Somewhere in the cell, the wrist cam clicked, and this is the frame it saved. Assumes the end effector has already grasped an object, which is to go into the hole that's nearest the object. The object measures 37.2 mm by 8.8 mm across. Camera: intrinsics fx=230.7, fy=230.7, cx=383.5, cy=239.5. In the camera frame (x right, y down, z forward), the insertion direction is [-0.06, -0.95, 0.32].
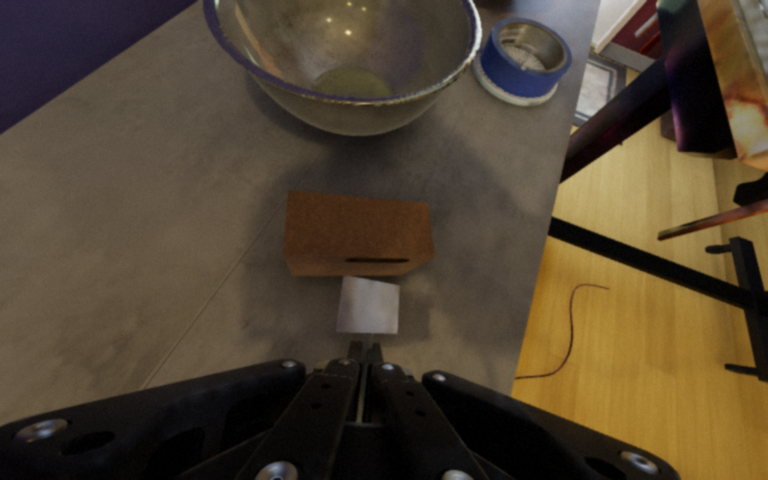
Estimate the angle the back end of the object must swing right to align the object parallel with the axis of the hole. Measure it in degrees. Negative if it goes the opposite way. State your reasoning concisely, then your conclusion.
Leading end at x=373, y=281
50 mm back along its center line: x=364, y=384
If it were straight, that would be at x=377, y=384
The difference has a component of 13.4 px left
At about 2.05 px/mm, that's 13.4 / 2.05 = 6.5 mm
Its back end leans asin(6.5 / 50) = 7° that way, so its leading end points right
Answer: 7
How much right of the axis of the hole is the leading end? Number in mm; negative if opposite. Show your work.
Leading end at x=373, y=281, hole at x=378, y=260
Gap along the axis ≈ 12.0 mm
Pushed straight in, it lands at x=372, y=260
Its miss has a component of 5.5 px left
Scale that way ≈ 1.74 px/mm
Offset = 5.5 / 1.74 = 3.2 mm
Answer: -3.2
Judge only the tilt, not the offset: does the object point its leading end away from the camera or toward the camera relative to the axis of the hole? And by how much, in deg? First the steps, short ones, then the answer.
If it were straight, the object would be seen about 81° from end-on
It's seen about 82° from end-on
Its back end leans 82 - 81 = 1° away from the camera, so its leading end points toward the camera
Answer: 1° toward
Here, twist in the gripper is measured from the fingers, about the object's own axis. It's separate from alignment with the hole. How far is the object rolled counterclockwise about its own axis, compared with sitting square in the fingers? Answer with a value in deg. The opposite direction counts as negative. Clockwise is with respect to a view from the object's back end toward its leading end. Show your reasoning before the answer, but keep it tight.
Across its leading end, its midline runs from x=344, y=276 to x=397, y=286
Square in the fingers, that would run from x=339, y=278 to x=406, y=284
So it's rolled about 34° clockwise
Answer: -34
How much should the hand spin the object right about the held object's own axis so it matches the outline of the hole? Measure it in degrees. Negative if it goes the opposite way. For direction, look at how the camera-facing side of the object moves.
-24
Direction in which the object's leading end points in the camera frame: [0.07, -0.95, 0.31]
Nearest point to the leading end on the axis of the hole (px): x=379, y=281
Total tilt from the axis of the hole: 8°
